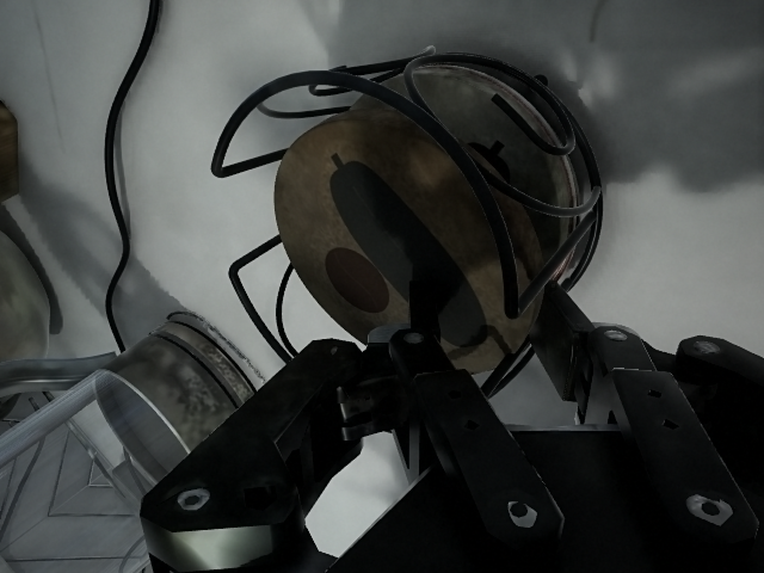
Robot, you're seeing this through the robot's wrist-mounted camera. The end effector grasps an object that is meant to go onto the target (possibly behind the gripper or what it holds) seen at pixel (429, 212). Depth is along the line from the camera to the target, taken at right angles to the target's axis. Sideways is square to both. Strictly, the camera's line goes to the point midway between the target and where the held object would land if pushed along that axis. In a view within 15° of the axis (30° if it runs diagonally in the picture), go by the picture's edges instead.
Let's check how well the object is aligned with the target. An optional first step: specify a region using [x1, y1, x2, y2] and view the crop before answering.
[230, 0, 700, 470]
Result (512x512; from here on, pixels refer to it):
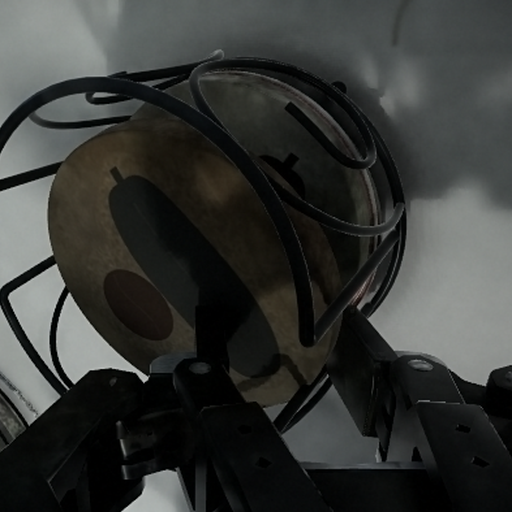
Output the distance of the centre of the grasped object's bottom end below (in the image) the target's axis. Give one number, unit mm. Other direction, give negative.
+5.2
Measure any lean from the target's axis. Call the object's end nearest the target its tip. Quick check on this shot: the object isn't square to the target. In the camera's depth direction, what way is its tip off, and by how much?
Toward the camera, 4.3°
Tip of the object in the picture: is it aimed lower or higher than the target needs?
higher
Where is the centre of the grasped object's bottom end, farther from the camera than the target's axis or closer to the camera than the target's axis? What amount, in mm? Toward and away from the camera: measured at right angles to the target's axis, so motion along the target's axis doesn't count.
closer, 1.3 mm
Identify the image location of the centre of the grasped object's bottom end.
(188, 272)
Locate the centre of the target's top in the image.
(217, 231)
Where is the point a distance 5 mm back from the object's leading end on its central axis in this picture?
(179, 281)
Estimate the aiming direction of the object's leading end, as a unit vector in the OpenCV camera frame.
[0.54, -0.58, 0.61]
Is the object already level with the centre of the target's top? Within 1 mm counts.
no
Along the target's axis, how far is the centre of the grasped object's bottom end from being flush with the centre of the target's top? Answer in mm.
25.6 mm
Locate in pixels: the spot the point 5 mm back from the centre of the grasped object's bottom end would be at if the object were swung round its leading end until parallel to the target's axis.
(179, 279)
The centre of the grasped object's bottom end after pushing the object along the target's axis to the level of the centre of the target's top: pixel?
(228, 241)
